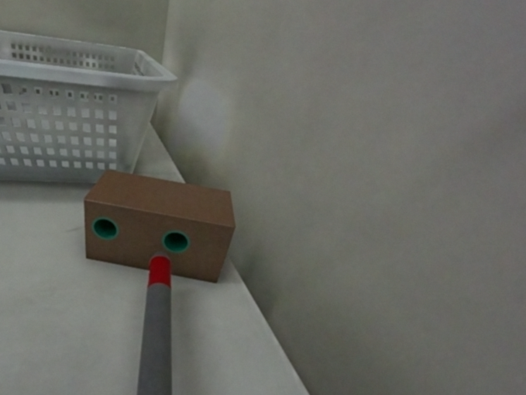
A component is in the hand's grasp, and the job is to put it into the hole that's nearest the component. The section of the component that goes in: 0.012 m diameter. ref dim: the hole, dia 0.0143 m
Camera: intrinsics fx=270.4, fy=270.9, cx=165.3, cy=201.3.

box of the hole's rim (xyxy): [164, 232, 187, 251]
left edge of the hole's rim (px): (164, 239)
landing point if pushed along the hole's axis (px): (164, 240)
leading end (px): (160, 256)

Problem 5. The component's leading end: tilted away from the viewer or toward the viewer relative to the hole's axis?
away

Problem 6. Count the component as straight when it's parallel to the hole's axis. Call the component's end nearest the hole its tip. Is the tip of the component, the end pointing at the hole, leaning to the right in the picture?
No

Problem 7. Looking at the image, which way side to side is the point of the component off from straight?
Left
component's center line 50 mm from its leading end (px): (157, 335)
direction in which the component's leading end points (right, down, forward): [0.01, -0.46, 0.89]
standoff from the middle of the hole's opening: 14 mm
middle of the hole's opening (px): (175, 241)
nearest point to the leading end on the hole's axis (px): (173, 258)
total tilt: 8 degrees
